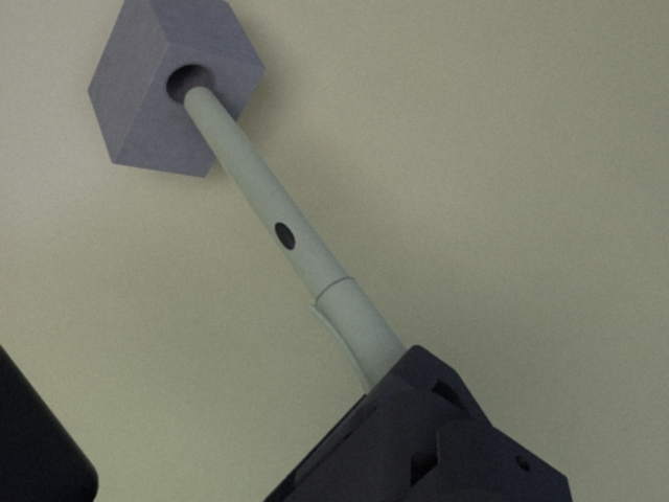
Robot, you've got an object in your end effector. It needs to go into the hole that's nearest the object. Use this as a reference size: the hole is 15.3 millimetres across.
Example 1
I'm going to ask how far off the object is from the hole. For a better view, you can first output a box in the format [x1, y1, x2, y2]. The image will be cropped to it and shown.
[110, 40, 250, 180]
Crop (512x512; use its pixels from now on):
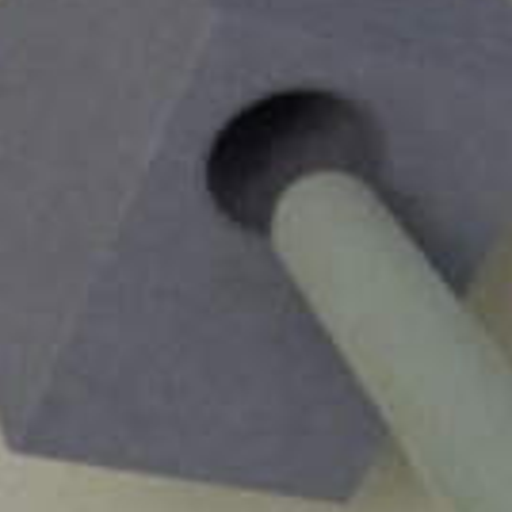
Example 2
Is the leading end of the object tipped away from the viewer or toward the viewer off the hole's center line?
toward
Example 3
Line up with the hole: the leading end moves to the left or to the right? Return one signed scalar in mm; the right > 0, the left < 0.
-0.1
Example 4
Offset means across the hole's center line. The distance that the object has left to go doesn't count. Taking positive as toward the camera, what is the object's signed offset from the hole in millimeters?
-2.7 mm
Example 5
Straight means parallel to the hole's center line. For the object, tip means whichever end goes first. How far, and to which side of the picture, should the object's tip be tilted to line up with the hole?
8° to the right
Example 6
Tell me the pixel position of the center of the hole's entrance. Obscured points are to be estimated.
(292, 163)
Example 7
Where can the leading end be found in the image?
(312, 204)
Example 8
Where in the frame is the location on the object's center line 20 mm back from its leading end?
(419, 355)
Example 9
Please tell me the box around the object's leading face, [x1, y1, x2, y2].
[264, 162, 360, 245]
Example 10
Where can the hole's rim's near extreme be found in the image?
(262, 98)
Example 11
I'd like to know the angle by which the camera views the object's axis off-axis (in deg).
50 degrees
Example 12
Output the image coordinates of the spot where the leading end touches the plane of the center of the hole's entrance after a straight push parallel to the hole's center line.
(303, 184)
